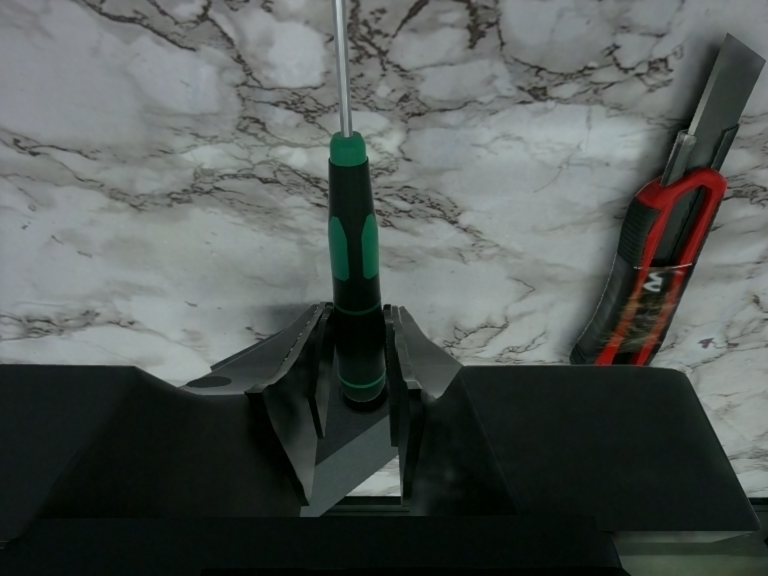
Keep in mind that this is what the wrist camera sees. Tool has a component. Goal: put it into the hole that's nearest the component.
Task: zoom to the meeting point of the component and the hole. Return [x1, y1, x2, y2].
[230, 260, 430, 460]
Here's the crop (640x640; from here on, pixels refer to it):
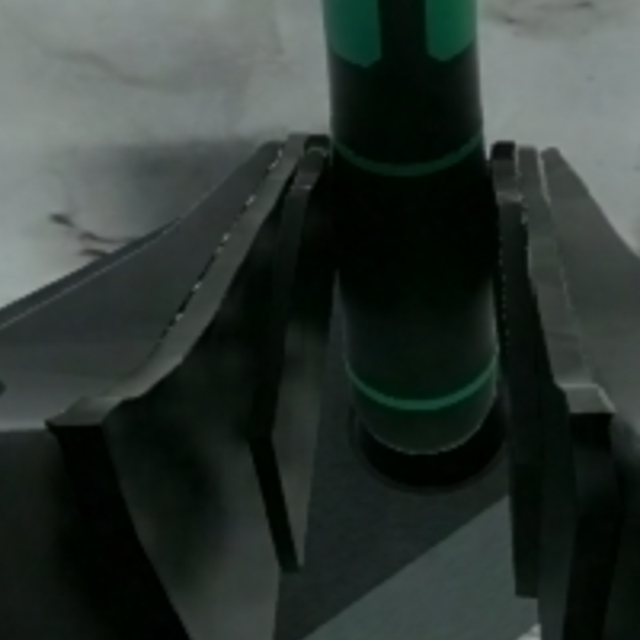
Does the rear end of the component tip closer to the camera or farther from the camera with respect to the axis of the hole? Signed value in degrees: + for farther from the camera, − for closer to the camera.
0.7
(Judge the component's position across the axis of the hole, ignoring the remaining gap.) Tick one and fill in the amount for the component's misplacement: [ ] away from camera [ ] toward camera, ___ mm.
Toward camera, 2.0 mm
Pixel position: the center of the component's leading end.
(424, 404)
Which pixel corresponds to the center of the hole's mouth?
(431, 420)
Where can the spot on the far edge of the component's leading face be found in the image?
(421, 352)
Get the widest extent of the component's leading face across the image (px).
131 px
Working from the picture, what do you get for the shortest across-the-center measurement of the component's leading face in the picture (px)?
106 px
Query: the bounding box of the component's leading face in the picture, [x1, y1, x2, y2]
[359, 352, 489, 459]
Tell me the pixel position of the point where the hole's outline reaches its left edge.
(355, 427)
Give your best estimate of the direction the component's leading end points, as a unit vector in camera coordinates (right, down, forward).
[0.01, 0.77, 0.64]
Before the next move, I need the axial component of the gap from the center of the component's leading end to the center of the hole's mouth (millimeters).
6.5 mm
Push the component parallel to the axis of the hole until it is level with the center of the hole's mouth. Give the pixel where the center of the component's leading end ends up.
(427, 433)
